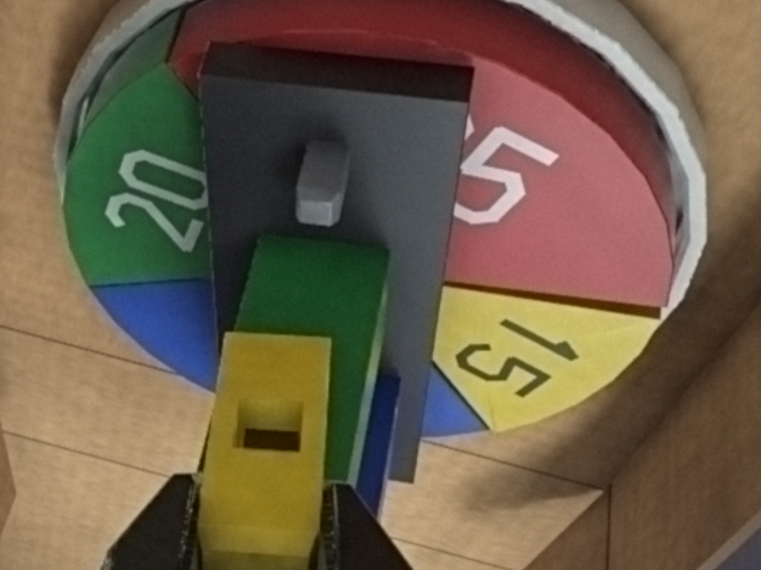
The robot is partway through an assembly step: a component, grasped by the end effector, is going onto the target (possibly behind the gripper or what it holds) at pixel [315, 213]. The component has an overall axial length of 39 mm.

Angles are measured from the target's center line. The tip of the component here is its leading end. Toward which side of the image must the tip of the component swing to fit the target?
Right
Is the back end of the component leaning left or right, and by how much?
Right, 5°
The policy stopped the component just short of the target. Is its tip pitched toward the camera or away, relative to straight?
Its tip is pitched away from the camera.
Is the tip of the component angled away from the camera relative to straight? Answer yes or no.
yes
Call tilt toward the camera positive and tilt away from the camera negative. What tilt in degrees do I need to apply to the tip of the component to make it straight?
+15°
